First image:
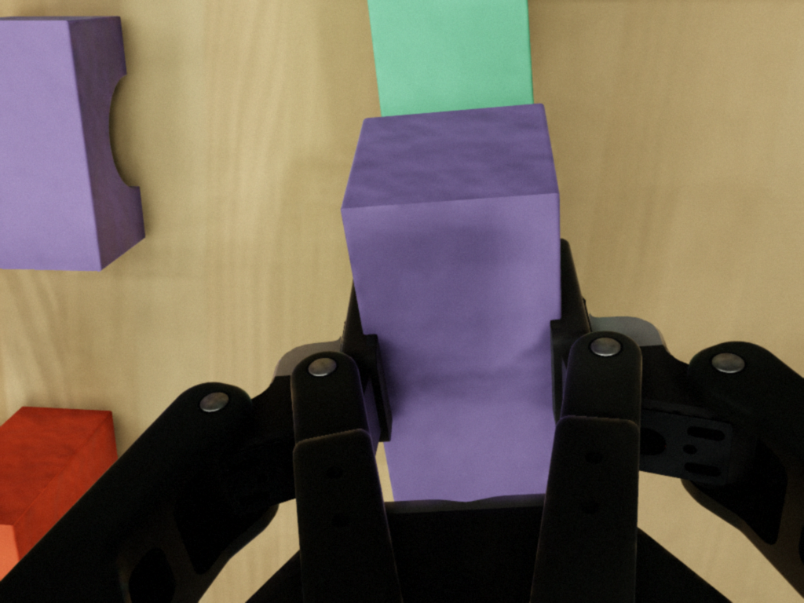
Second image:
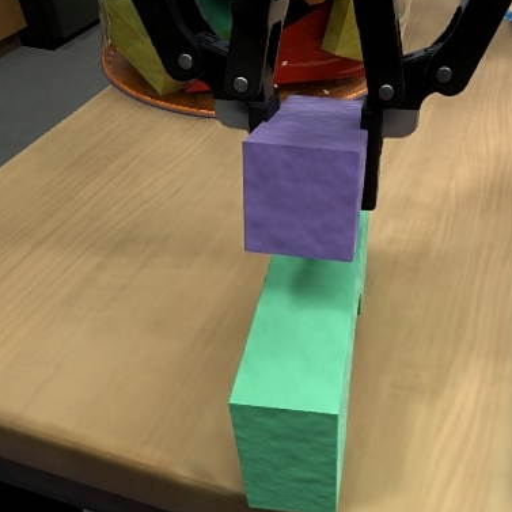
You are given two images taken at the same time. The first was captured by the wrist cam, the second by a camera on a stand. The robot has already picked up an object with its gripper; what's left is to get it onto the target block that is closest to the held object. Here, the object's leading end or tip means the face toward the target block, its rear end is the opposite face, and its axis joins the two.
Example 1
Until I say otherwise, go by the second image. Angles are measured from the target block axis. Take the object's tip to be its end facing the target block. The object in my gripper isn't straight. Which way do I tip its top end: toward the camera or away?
Toward the camera.
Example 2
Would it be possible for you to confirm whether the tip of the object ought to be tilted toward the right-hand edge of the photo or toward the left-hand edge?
It ought to be tilted toward the right-hand edge.
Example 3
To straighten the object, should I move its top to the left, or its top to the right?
Top to the left
